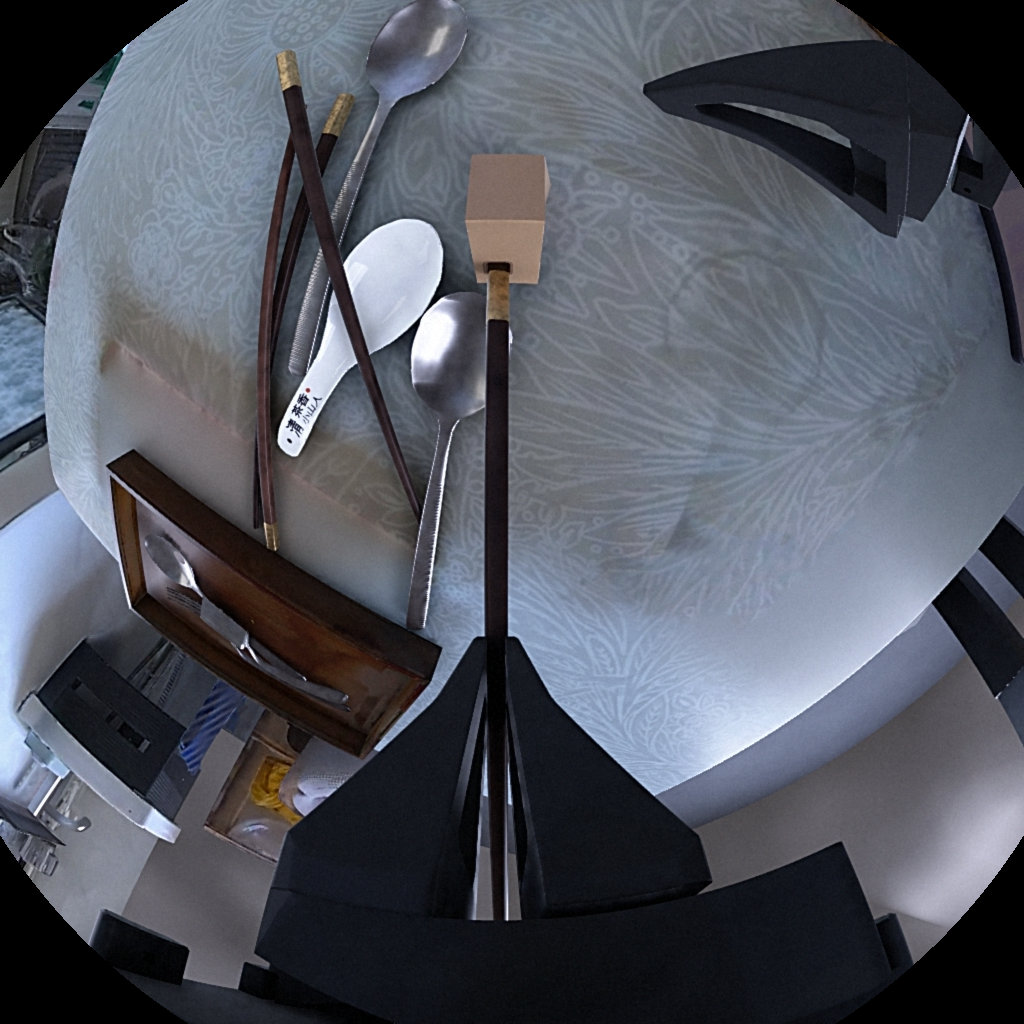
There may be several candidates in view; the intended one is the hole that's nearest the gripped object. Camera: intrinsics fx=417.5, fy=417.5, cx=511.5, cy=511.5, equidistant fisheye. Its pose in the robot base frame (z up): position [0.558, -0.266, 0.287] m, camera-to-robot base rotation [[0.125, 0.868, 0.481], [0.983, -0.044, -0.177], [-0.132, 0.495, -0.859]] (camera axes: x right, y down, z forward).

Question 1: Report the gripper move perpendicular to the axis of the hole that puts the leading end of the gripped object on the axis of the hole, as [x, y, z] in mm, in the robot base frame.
[-0.1, -0.1, 0.3]
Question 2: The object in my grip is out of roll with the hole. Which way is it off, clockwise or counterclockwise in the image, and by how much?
Clockwise, by 9.7°.
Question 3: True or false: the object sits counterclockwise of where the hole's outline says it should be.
False.
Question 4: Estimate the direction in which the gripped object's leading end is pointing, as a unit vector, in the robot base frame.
[-0.78, 0.01, -0.63]
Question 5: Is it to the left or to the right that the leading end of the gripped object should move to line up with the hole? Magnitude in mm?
left, 0.2 mm
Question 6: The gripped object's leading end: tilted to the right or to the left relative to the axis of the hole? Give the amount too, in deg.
left, 1.1°
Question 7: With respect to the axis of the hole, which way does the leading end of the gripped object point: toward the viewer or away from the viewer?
away
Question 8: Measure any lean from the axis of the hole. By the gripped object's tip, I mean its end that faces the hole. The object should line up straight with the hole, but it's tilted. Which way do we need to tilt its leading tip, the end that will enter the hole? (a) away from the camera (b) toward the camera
b
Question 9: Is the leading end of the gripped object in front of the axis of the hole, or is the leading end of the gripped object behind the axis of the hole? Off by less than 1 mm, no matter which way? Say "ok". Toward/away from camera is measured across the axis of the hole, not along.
ok
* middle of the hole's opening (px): (498, 268)
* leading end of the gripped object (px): (498, 275)
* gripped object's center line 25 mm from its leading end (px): (497, 333)
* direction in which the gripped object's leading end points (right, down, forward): [0.00, -0.99, 0.16]
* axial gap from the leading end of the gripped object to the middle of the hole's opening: 2.7 mm
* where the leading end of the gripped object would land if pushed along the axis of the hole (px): (498, 268)
